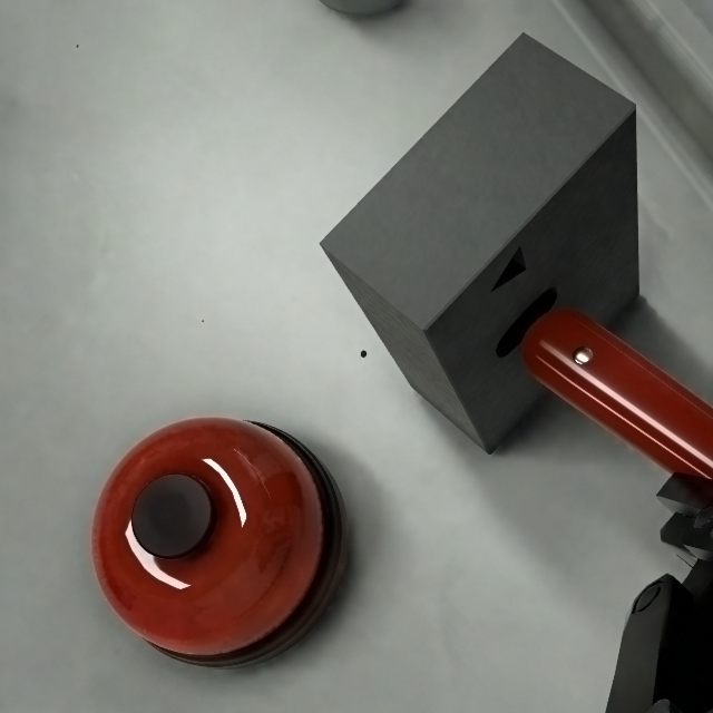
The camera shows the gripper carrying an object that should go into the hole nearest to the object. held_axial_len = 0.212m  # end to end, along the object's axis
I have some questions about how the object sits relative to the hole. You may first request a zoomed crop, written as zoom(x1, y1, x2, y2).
zoom(420, 210, 690, 480)
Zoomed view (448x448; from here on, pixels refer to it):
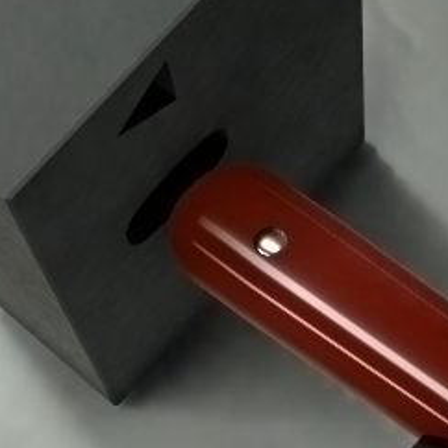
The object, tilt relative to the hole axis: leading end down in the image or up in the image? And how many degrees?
Down, 2 deg
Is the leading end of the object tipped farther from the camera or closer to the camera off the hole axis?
Farther
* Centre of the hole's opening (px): [177, 187]
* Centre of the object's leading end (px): [188, 195]
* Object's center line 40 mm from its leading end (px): [409, 353]
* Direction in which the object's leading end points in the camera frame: [-0.63, -0.54, 0.56]
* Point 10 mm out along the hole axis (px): [230, 228]
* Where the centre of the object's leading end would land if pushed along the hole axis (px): [178, 187]
